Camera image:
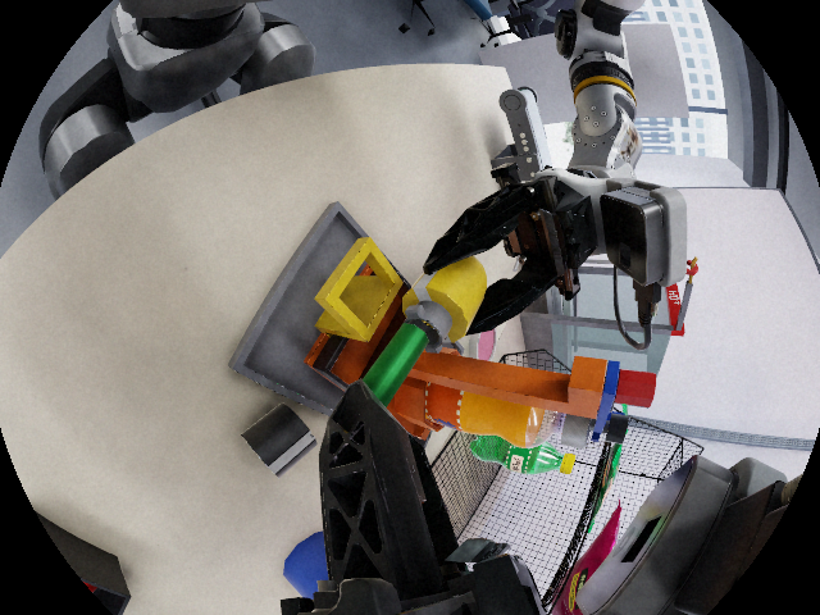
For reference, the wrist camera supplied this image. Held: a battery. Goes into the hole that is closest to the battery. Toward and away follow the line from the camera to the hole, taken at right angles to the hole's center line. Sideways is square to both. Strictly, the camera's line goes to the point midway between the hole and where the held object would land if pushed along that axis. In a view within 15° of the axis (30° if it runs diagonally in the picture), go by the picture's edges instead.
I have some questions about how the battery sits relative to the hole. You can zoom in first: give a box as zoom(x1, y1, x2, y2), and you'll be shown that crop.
zoom(350, 300, 480, 430)
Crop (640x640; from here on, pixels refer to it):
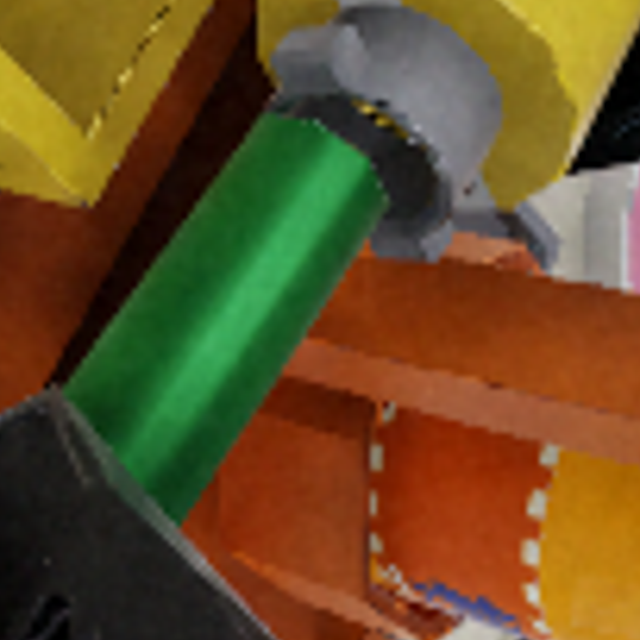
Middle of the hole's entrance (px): (354, 166)
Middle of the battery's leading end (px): (321, 164)
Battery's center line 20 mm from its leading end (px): (205, 334)
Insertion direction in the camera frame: [0.47, -0.61, 0.64]
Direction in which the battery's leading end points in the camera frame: [0.51, -0.69, 0.52]
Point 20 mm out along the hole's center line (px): (248, 324)
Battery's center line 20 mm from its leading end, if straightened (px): (212, 323)
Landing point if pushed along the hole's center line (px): (330, 151)

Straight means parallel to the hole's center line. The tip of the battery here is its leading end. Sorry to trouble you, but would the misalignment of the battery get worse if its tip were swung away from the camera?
No

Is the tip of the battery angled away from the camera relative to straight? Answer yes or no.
no
